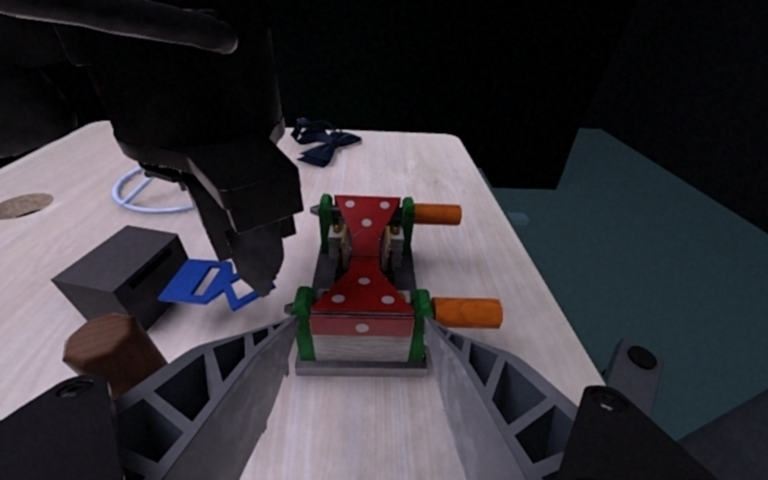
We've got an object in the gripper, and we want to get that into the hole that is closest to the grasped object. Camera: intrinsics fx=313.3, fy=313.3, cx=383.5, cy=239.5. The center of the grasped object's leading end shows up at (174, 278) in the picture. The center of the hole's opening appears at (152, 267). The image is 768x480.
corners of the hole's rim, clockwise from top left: (128, 283), (169, 247), (172, 253), (132, 290)
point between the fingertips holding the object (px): (257, 281)
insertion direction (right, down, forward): [-0.98, -0.16, 0.11]
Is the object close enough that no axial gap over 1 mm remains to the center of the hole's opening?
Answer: no
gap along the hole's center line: 18.6 mm
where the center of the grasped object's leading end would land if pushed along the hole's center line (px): (150, 274)
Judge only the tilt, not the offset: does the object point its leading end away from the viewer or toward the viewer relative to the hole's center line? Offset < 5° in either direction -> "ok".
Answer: away
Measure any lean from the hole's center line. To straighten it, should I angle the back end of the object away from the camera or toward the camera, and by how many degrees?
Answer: Away from the camera, 7 degrees
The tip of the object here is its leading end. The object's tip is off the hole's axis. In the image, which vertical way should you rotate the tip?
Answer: Up
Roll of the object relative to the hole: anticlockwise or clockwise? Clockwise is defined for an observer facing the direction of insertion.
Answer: anticlockwise
